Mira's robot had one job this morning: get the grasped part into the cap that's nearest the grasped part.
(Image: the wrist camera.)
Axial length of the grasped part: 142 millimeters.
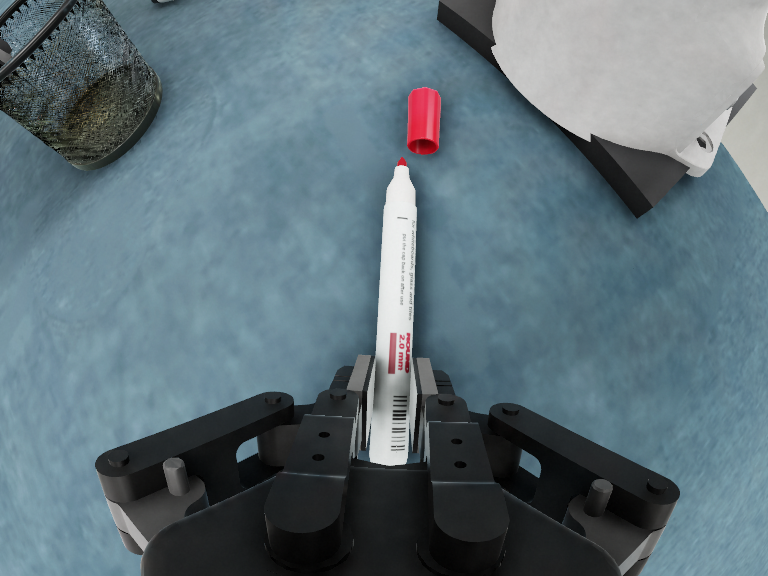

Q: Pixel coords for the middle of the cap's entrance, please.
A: (422, 146)

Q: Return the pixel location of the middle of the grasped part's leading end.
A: (402, 158)

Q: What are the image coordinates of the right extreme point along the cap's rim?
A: (436, 147)

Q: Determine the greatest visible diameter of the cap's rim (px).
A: 28

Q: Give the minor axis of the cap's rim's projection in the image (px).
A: 15

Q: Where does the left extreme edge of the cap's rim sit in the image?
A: (409, 146)

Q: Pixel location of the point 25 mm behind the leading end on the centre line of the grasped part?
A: (400, 205)

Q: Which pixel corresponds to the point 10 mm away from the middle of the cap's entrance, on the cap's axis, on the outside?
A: (422, 164)

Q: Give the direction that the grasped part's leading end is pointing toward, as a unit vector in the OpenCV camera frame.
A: [0.05, -0.97, 0.23]

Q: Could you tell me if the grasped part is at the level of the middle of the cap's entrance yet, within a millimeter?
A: no

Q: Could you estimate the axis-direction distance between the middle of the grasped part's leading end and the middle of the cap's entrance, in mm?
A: 8.5

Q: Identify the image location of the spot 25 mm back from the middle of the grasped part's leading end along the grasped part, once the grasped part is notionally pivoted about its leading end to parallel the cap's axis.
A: (399, 206)

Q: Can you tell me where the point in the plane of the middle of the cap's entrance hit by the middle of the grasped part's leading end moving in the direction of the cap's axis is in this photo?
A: (403, 143)

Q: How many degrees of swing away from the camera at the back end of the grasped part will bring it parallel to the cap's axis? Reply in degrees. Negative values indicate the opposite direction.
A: 1

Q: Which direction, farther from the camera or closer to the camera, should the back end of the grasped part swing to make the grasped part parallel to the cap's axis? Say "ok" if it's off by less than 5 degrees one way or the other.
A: ok

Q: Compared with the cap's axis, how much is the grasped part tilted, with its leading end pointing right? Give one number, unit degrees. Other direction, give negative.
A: -1

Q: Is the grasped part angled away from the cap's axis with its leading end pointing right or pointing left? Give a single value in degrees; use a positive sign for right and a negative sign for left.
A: -1
